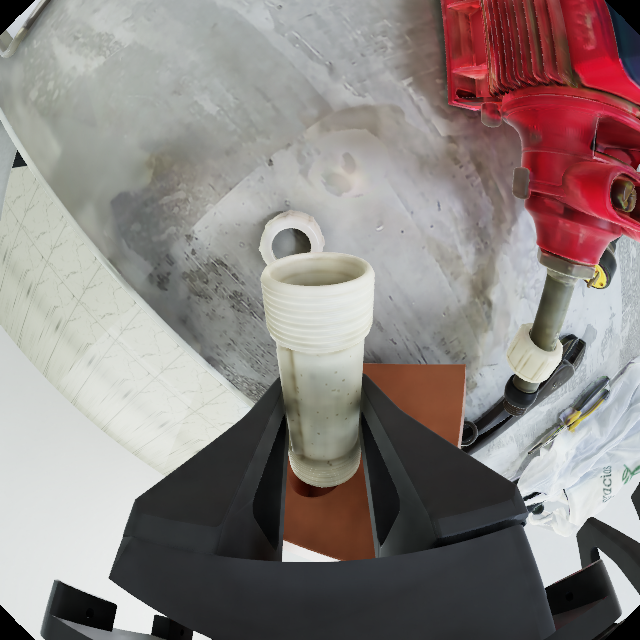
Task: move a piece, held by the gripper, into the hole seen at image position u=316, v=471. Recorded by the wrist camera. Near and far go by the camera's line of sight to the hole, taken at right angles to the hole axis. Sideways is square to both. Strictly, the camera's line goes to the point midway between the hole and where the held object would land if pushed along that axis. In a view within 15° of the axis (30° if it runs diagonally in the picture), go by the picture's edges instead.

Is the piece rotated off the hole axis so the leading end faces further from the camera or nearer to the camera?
Further

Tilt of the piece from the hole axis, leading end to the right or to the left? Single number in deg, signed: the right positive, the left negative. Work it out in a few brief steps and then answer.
Leading end at (325, 459)
50 mm back along its center line: (321, 374)
If it were straight, that would be at (282, 378)
The difference has a component of 35.5 px to the right
At about 2.98 px/mm, that's 35.5 / 2.98 = 11.9 mm
Its rear end leans asin(11.9 / 50) = 14° that way, so its leading end points to the left
Final answer: -14

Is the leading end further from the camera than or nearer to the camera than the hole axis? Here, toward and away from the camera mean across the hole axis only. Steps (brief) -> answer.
Leading end at (325, 459), hole at (316, 471)
Gap along the axis ≈ 33.4 mm
Pushed straight in, it lands at (343, 491)
Its miss has a component of 30.9 px nearer to the camera
Scale that way ≈ 1.47 px/mm
Offset = 30.9 / 1.47 = 21.0 mm
Final answer: Nearer

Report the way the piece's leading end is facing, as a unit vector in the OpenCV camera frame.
[0.03, 0.87, 0.49]
